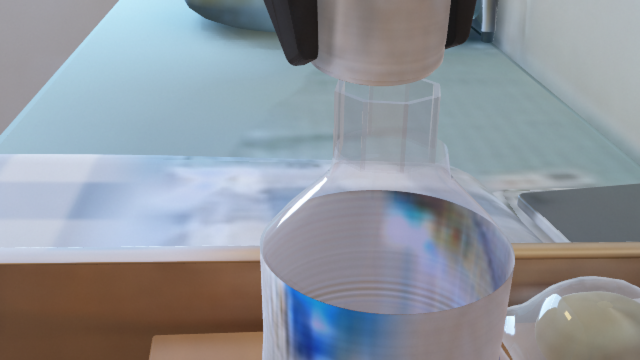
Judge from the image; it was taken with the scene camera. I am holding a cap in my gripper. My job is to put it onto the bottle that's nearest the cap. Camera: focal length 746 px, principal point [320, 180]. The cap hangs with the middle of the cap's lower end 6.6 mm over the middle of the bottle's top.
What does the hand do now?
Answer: Tilt the cap's tail end 3° to the left and 9° further from the camera, pivoting on its leading end. Move the cap 4 mm to the right and 2 mm further from the camera. Then guide it straight on.
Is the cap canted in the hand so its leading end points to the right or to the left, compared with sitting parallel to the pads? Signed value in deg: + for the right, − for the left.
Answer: -2
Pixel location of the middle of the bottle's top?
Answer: [388, 87]
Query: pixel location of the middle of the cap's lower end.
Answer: [372, 59]
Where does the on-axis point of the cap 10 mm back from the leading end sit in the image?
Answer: [376, 14]
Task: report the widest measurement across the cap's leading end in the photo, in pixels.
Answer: 129 px
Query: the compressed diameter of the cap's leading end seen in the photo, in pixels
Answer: 53 px
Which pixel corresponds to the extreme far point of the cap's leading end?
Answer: [374, 34]
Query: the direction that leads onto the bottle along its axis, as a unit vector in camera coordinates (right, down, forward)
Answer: [-0.02, 0.91, 0.41]
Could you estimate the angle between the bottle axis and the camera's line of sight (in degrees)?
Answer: 73°
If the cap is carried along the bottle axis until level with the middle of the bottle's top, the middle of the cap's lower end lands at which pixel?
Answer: [370, 89]
